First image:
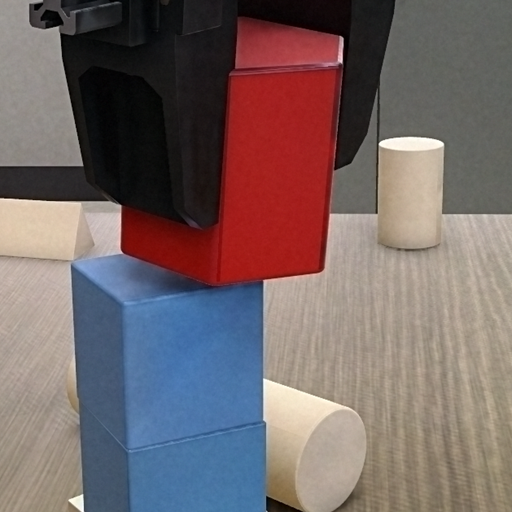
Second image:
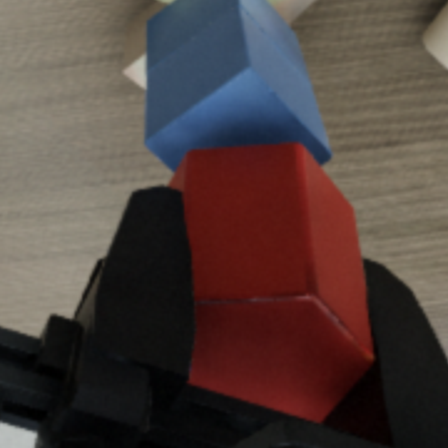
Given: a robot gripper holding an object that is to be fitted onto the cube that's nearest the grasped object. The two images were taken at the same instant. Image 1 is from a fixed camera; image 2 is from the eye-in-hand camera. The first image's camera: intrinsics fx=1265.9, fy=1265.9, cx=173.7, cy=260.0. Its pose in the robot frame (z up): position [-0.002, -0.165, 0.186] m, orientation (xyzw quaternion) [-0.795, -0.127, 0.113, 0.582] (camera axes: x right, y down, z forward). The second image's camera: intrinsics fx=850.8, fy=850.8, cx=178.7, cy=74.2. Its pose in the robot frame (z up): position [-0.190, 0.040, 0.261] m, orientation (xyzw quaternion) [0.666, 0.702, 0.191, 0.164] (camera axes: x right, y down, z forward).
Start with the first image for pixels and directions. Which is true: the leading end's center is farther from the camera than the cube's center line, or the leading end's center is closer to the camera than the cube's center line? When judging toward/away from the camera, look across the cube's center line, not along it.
Closer
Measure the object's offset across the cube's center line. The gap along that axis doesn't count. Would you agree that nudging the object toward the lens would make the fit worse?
Yes
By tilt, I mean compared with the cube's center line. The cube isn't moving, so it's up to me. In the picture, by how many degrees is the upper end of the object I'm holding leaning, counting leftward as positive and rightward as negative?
-4°
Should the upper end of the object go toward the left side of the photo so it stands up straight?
Yes
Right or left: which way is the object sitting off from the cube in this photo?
right
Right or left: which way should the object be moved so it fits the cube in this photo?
left
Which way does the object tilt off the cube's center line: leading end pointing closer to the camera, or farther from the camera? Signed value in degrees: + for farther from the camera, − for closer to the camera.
6
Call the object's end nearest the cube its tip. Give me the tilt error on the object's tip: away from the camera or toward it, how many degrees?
Away from the camera, 6°
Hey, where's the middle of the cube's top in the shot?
[164, 268]
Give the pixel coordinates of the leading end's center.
[227, 241]
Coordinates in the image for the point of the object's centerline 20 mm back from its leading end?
[232, 145]
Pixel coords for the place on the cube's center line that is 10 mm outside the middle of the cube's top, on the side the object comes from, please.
[162, 220]
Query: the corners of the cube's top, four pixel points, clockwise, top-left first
[67, 260], [201, 239], [266, 276], [121, 301]
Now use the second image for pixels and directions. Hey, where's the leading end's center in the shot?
[250, 213]
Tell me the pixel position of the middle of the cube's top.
[239, 152]
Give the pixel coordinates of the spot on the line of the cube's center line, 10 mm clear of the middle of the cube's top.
[243, 179]
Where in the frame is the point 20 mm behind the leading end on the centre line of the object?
[252, 284]
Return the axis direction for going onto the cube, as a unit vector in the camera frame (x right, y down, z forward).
[-0.02, -0.49, 0.87]
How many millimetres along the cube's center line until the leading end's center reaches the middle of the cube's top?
5.6 mm
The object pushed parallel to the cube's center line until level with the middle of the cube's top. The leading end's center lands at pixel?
[248, 198]
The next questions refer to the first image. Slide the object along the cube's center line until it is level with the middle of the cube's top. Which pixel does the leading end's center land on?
[227, 268]
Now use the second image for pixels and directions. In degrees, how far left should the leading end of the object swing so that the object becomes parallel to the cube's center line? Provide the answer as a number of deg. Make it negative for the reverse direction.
6
